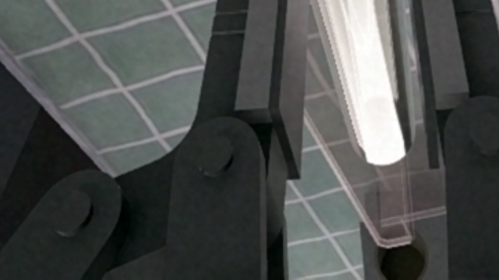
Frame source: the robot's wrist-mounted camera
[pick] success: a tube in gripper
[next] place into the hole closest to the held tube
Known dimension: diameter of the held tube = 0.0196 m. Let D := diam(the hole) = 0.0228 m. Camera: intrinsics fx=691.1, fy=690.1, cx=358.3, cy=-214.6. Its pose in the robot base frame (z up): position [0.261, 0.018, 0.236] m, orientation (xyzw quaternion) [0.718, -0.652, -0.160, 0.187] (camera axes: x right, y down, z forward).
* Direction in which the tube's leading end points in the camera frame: [0.09, 0.70, 0.71]
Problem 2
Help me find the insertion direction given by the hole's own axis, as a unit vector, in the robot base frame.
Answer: [-0.95, -0.18, -0.24]
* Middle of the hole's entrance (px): (401, 256)
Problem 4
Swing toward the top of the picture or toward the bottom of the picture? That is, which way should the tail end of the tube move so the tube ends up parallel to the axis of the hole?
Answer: Up
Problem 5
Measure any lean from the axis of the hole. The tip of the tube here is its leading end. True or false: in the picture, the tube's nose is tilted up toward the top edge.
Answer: True
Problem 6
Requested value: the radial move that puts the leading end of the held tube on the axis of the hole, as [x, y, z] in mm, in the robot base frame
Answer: [2.4, 1.9, -11.2]
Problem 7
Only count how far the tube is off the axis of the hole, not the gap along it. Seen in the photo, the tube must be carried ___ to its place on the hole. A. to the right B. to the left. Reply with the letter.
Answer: B
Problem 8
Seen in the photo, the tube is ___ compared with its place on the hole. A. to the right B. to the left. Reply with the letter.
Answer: A
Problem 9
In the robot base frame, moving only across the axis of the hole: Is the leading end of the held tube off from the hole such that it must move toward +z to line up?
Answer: No
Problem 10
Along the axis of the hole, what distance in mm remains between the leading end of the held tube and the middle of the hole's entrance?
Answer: Hard to tell from nearly end-on: about 155 to 196 mm. A side view would help.
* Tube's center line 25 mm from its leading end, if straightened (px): (376, 91)
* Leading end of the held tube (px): (382, 129)
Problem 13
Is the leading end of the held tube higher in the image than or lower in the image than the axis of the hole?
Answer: Lower
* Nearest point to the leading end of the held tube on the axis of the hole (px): (375, 89)
